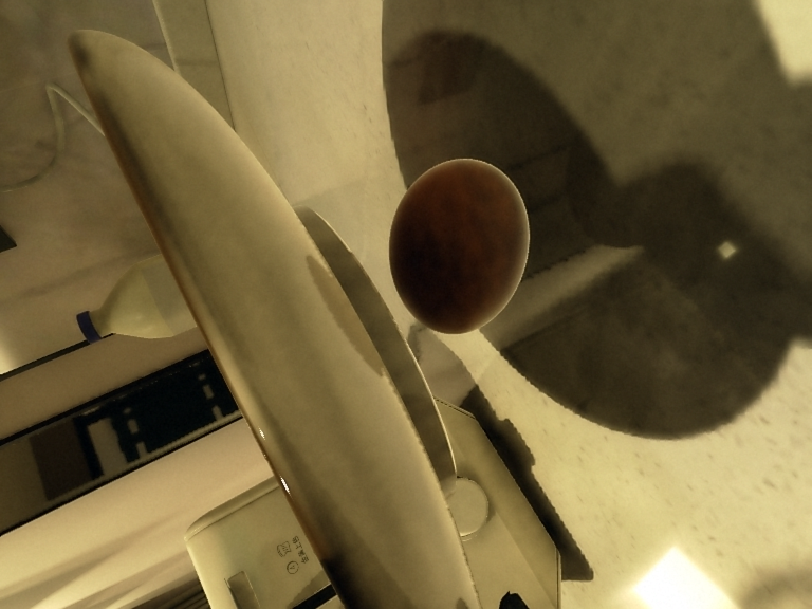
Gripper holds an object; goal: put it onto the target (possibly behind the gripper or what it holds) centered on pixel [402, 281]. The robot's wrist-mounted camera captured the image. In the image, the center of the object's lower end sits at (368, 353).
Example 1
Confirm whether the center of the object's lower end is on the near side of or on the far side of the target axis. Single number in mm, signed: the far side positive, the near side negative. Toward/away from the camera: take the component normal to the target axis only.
-6.7

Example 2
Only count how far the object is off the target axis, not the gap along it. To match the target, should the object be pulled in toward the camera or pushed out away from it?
Pushed out

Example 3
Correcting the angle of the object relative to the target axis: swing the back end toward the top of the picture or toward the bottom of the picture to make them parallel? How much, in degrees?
up, 2 degrees

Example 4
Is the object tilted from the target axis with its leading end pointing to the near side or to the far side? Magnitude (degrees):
near side, 1 degree

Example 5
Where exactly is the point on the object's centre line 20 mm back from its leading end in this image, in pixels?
(303, 387)

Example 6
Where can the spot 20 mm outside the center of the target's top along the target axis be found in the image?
(343, 308)

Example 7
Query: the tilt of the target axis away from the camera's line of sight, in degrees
72 degrees

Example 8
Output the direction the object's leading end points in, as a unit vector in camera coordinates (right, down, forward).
[0.85, -0.43, 0.29]

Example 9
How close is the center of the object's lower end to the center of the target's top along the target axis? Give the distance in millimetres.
20.2 mm

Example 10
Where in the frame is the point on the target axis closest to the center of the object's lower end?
(342, 309)

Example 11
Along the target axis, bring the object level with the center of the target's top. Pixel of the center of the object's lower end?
(430, 323)

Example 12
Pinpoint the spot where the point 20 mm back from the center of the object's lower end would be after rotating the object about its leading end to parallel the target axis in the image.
(302, 385)
